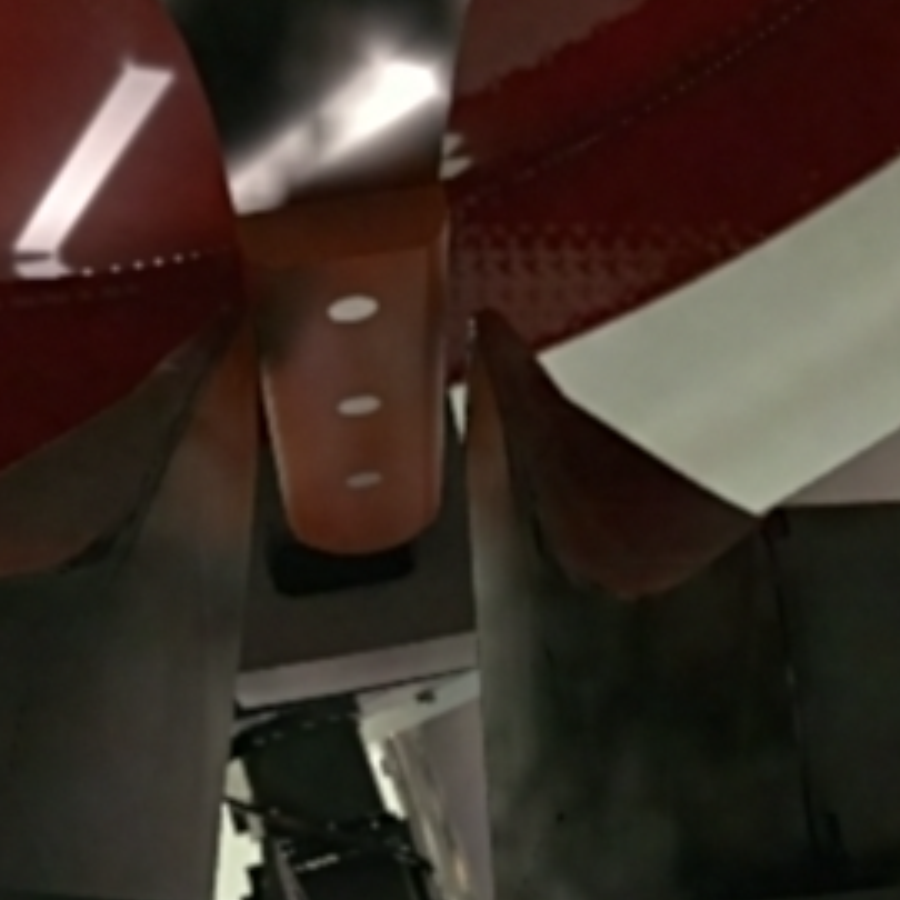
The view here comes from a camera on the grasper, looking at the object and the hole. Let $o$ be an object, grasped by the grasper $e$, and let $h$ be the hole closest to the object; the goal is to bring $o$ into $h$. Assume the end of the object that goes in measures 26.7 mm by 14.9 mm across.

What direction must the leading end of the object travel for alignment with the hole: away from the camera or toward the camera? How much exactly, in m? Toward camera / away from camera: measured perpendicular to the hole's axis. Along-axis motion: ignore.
toward, 0.0034 m
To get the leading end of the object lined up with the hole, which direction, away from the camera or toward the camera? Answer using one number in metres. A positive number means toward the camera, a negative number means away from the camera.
+0.0034
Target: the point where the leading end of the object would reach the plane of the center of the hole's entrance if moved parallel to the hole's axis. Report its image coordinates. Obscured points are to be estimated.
[363, 526]
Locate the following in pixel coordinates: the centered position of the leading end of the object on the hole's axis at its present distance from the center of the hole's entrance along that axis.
[338, 532]
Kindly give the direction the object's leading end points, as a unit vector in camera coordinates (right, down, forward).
[0.00, 0.49, 0.87]
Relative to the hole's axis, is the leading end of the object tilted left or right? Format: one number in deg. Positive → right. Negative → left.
+1
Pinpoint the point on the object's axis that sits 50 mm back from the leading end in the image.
[355, 416]
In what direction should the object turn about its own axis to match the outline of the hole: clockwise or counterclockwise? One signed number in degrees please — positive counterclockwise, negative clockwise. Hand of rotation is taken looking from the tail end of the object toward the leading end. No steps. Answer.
+2
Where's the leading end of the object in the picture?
[363, 513]
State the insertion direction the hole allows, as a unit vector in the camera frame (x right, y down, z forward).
[-0.01, 0.49, 0.87]
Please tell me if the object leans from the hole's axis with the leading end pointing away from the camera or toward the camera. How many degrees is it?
0°
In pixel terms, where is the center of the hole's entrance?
[340, 545]
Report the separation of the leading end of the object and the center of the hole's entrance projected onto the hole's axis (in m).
0.0088 m
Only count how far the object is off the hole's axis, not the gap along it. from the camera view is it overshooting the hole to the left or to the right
to the right
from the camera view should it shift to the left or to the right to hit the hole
to the left
